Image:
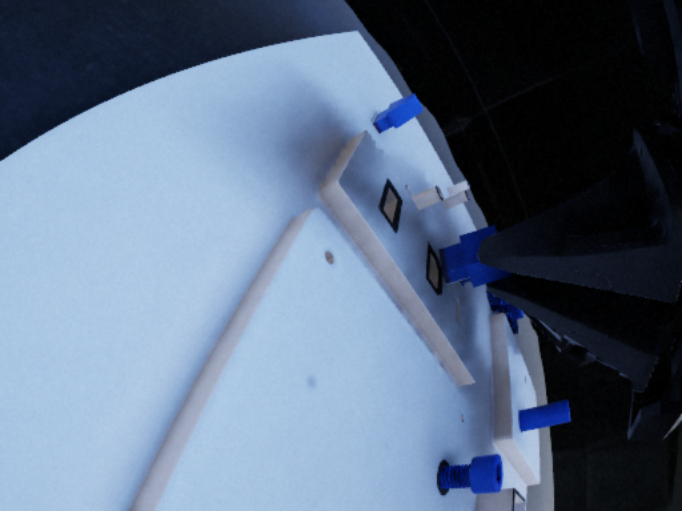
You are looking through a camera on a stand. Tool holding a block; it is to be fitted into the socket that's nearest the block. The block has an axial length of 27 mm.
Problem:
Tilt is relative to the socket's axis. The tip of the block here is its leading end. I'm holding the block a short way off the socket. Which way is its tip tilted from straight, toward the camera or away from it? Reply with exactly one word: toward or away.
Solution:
toward

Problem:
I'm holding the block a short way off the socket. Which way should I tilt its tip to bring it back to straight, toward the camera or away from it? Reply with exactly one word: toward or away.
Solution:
away

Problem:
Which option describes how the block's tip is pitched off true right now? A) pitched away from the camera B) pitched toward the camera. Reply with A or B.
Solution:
B
